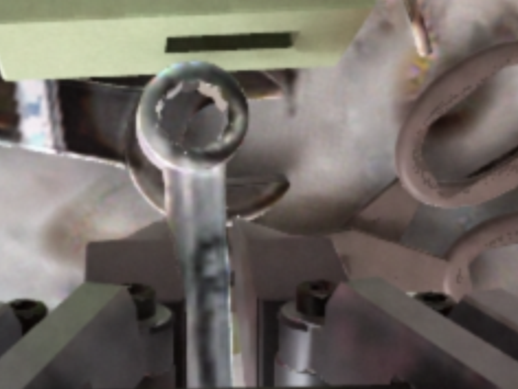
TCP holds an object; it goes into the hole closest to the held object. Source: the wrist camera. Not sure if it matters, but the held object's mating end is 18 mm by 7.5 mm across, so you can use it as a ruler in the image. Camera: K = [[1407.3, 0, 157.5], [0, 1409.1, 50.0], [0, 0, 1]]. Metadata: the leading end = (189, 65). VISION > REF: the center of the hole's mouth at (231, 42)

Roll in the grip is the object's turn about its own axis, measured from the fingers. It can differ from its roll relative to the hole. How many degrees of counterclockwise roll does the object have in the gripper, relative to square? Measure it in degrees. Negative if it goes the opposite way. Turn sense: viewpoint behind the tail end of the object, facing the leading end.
-3
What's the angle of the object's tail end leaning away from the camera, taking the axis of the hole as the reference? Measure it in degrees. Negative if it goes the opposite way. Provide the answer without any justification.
0
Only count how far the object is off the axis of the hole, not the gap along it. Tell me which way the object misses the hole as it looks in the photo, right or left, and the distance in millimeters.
Left, 7.0 millimeters
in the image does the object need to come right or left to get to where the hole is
right
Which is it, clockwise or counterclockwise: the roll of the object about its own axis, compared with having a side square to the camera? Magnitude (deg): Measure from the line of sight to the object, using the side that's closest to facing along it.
6° clockwise
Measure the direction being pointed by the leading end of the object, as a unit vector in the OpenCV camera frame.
[-0.05, -0.97, 0.24]
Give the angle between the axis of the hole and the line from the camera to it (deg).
76
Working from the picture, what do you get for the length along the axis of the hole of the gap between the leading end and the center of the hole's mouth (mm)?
3.0
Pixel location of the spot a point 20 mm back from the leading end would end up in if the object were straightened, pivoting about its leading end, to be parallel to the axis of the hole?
(197, 185)
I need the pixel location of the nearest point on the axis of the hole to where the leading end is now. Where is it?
(232, 60)
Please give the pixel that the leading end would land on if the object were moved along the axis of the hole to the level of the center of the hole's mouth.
(188, 48)
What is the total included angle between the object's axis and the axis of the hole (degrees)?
0
